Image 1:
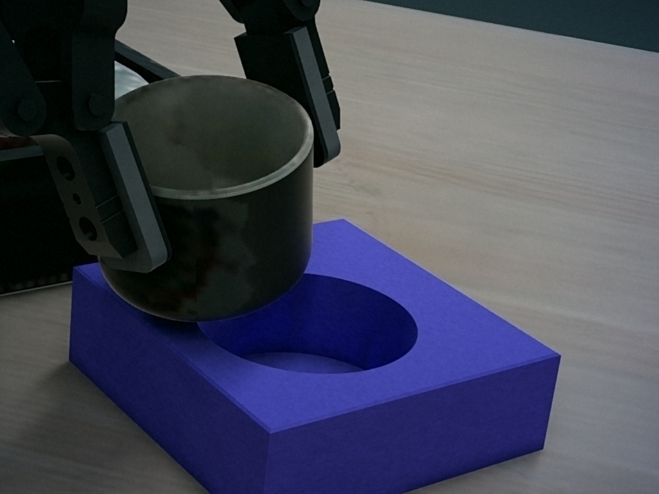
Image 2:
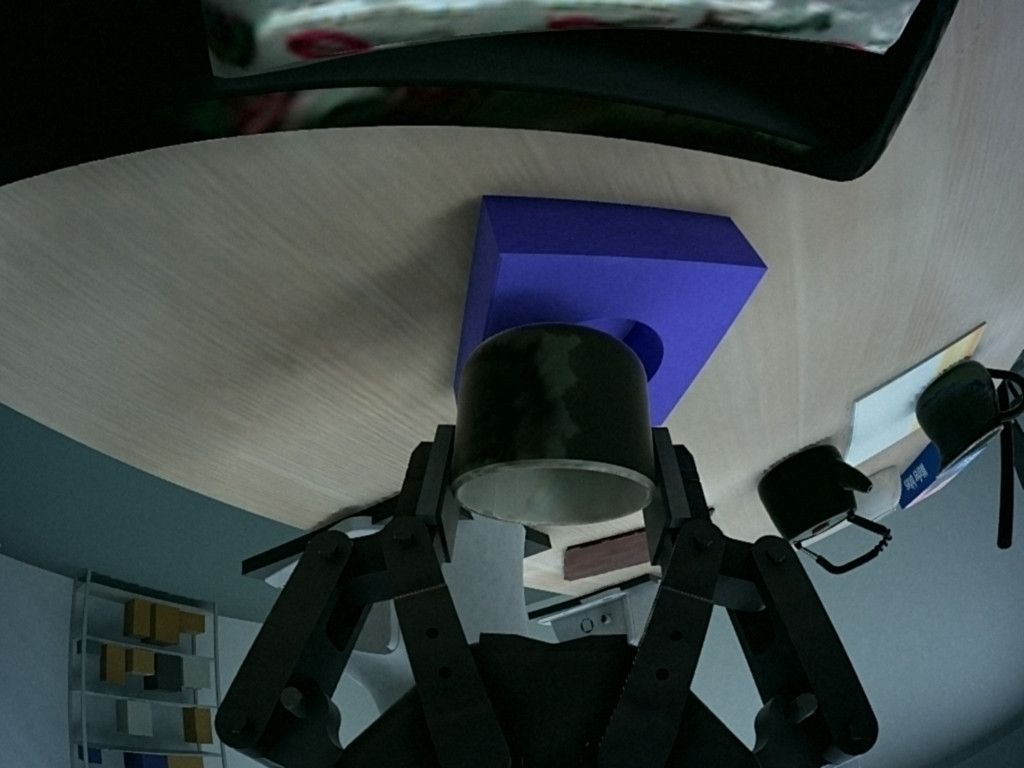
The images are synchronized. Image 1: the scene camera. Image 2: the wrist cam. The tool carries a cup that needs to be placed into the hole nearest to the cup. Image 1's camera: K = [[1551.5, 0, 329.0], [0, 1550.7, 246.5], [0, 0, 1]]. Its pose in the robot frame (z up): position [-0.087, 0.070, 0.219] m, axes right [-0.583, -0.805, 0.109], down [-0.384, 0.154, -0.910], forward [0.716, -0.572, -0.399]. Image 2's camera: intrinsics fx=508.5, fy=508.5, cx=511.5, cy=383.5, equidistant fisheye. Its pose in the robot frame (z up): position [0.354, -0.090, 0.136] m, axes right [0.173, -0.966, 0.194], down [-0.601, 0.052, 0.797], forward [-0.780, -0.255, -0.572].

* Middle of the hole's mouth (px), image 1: (307, 319)
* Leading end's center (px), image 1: (206, 265)
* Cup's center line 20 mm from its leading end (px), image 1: (203, 205)
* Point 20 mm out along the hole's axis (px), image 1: (314, 253)
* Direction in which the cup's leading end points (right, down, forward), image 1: [-0.01, 0.80, 0.60]
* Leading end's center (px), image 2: (553, 367)
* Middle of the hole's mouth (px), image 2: (587, 374)
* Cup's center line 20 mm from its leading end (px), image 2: (553, 424)
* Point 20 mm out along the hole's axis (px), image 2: (602, 418)
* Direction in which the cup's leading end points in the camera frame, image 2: [0.04, -0.86, 0.51]
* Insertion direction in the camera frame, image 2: [-0.19, -0.80, 0.57]
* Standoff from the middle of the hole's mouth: 11.7 mm
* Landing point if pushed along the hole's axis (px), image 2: (544, 340)
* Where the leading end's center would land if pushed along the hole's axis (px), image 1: (202, 303)

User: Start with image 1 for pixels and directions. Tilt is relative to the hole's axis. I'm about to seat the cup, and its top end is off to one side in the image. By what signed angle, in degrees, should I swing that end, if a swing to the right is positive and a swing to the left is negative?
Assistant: 5°

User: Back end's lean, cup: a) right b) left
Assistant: b

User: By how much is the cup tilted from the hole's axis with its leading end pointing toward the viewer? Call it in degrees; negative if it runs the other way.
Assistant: -13

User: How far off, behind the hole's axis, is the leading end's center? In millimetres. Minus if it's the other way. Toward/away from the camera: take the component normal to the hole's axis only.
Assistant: +3.5

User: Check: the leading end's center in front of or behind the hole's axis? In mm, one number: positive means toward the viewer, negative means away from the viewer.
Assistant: -3.5

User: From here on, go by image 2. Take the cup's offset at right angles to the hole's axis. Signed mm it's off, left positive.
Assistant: 10.3 mm

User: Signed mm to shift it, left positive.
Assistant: -10.3 mm
